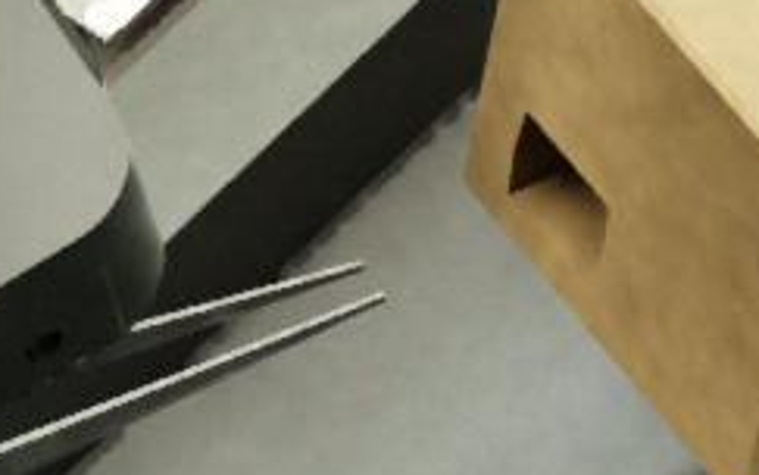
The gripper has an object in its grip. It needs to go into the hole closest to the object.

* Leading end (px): (372, 281)
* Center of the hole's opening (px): (558, 201)
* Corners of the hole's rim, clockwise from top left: (523, 106), (611, 210), (592, 295), (505, 191)
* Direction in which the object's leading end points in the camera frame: [0.82, -0.29, 0.49]
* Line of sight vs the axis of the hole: 62 degrees
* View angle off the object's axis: 63 degrees
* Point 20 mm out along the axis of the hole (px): (338, 295)
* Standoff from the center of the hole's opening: 17.0 mm
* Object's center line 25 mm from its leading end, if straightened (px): (89, 403)
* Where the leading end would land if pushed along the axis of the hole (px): (558, 200)
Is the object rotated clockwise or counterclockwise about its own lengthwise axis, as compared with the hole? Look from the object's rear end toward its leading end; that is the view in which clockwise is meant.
Clockwise
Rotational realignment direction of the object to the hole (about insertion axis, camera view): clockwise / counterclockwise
counterclockwise
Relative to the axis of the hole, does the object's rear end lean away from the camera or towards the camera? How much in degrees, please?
Towards, 1 degree
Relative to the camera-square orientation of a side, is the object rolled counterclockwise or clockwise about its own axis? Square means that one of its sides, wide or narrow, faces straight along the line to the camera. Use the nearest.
Counterclockwise
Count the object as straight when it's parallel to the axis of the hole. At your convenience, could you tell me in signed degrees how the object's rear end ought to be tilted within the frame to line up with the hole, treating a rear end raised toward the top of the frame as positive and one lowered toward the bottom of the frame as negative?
-2°
